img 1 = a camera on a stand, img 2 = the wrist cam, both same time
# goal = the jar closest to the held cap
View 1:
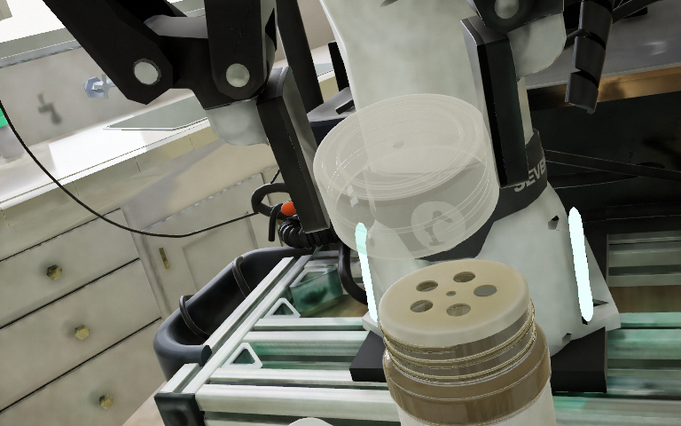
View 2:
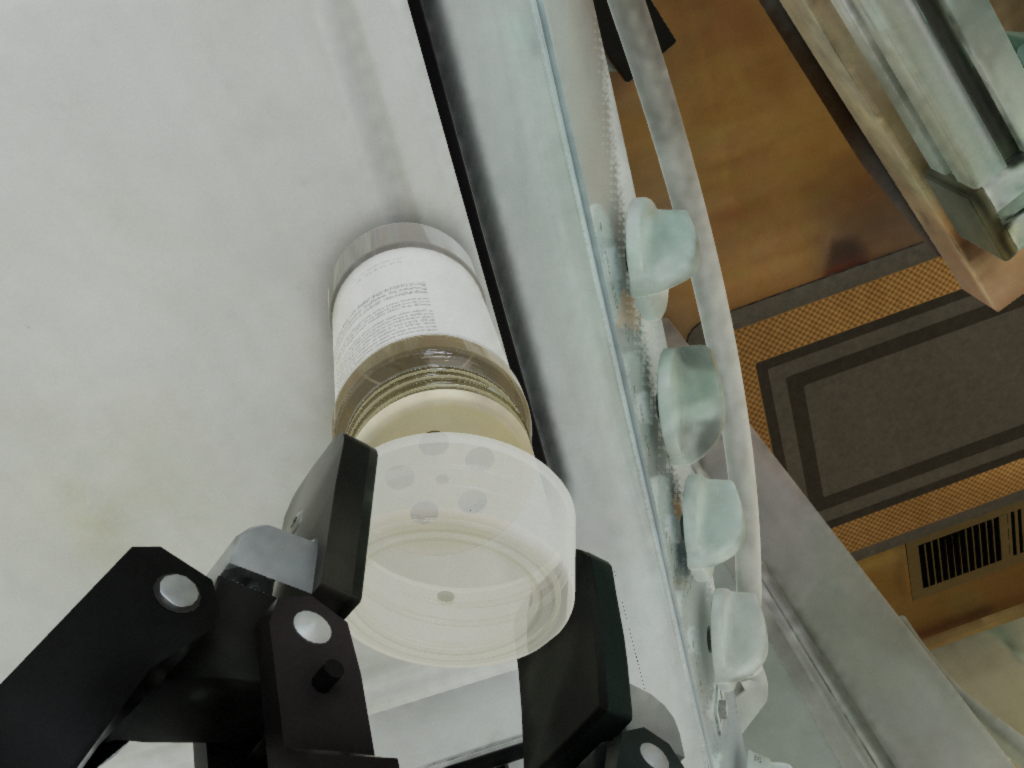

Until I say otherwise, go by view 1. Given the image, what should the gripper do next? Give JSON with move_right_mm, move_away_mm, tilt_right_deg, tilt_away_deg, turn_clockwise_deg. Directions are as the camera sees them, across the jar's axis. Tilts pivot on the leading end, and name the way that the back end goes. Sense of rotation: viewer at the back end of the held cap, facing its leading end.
{"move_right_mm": 4.2, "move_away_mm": -6.5, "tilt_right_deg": 2, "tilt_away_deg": 20, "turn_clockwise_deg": 0}
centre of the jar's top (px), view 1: [450, 292]
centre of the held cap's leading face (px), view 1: [412, 198]
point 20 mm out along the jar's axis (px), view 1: [435, 223]
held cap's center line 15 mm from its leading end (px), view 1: [400, 152]
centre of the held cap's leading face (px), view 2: [454, 517]
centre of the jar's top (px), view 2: [442, 480]
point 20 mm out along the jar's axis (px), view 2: [453, 534]
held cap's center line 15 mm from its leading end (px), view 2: [447, 584]
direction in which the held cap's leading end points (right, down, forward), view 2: [0.05, -0.67, 0.74]
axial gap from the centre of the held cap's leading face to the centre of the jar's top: 2.6 cm
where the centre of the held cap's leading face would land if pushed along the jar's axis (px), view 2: [440, 447]
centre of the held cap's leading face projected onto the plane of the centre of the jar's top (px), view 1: [432, 284]
